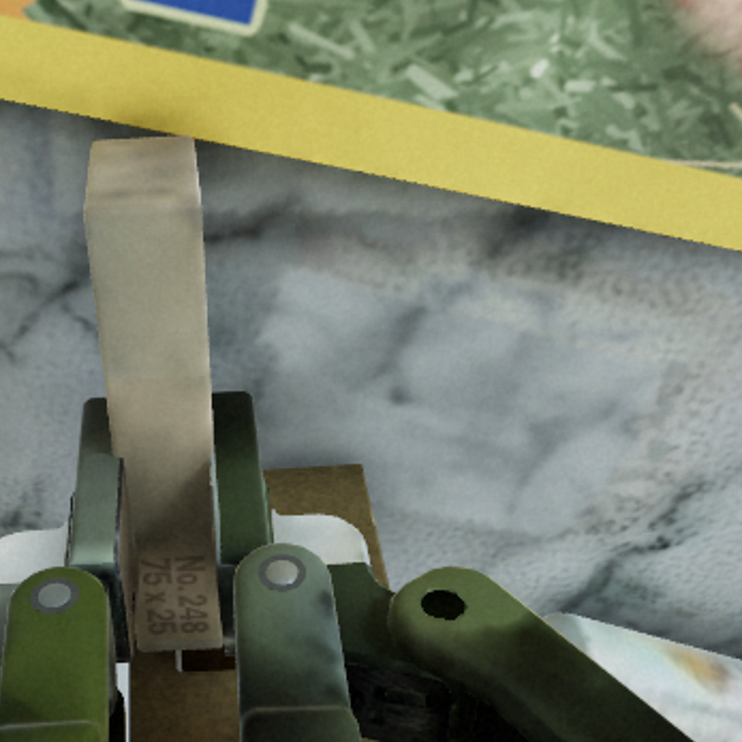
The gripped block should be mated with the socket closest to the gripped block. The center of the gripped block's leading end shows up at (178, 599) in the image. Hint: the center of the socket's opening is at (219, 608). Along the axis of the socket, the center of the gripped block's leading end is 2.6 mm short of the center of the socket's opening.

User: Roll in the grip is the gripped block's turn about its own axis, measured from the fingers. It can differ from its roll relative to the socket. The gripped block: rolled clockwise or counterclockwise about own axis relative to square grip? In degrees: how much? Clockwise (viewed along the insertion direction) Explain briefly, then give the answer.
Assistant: Across its leading end, its midline runs from (137, 602) to (219, 596)
Square in the fingers, that would run from (137, 602) to (219, 597)
So it's rolled about 1° counterclockwise
So: Counterclockwise, 1°

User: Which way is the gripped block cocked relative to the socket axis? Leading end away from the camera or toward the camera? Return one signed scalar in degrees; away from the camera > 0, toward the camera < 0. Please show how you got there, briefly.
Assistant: If it were straight, the gripped block would be seen about 39° from end-on
It's seen about 47° from end-on
Its back end leans 47 - 39 = 8° away from the camera, so its leading end points toward the camera
So: -8

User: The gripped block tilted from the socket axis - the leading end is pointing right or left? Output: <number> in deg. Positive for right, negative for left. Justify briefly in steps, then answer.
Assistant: Leading end at (178, 599)
50 mm back along its center line: (155, 344)
If it were straight, that would be at (157, 371)
The difference has a component of 0.5 px left
At about 7.13 px/mm, that's 0.5 / 7.13 = 0.1 mm
Its back end leans asin(0.1 / 50) = 0° that way
So: 0

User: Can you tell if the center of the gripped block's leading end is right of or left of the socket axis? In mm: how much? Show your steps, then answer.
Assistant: Leading end at (178, 599), socket at (219, 608)
Gap along the axis ≈ 2.6 mm
Pushed straight in, it lands at (179, 609)
Its miss has a component of 39.5 px left
Scale that way ≈ 5.74 px/mm
Offset = 39.5 / 5.74 = 6.9 mm
So: Left, 6.9 mm

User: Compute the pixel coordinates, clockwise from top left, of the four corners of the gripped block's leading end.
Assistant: (138, 554), (215, 549), (224, 650), (137, 656)

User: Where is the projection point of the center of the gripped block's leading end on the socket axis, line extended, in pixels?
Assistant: (218, 598)

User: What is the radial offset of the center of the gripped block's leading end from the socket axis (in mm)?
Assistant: 6.9 mm
